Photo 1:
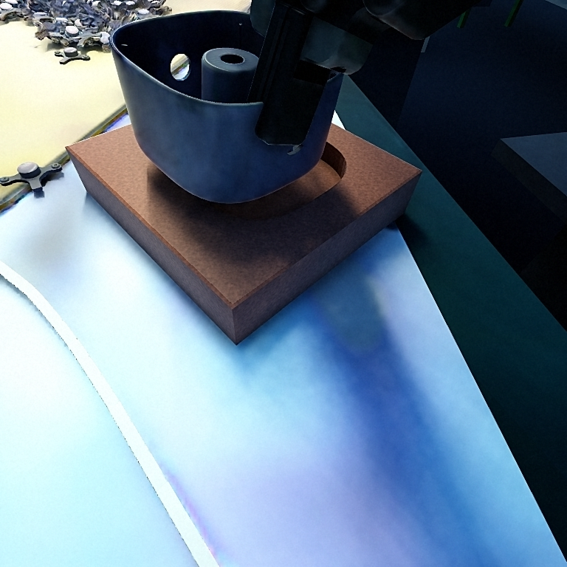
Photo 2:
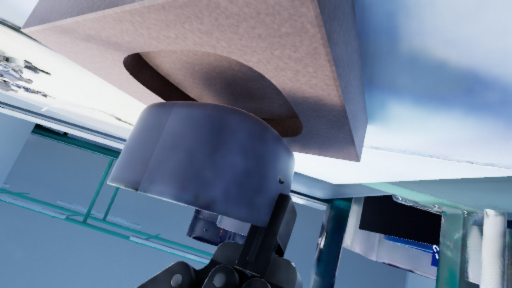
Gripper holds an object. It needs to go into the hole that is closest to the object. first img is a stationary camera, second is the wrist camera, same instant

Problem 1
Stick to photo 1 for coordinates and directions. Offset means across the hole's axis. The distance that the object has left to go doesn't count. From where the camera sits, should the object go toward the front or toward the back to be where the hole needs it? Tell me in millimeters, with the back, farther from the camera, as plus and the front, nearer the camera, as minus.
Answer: +8.5 mm
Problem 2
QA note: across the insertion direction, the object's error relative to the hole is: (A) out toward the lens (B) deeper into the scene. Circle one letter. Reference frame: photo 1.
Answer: A
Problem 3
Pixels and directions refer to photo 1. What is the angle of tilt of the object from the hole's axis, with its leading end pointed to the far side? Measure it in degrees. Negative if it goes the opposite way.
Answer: 0.8
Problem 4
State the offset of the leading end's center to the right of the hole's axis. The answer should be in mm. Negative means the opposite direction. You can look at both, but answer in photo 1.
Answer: -13.1
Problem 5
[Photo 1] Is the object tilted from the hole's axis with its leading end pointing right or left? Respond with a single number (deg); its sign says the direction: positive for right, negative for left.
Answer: -3.6
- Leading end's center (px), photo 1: (232, 148)
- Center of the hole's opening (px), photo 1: (257, 158)
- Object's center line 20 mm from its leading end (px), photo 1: (231, 108)
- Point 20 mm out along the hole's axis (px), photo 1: (257, 122)
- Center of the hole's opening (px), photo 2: (218, 103)
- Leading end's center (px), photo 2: (224, 133)
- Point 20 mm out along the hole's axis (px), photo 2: (205, 138)
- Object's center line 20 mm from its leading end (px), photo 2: (214, 166)
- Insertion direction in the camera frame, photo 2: [0.28, -0.93, 0.24]
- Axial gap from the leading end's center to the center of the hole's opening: 10.9 mm
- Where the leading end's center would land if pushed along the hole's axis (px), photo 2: (230, 116)
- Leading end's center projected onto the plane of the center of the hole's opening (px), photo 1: (233, 168)
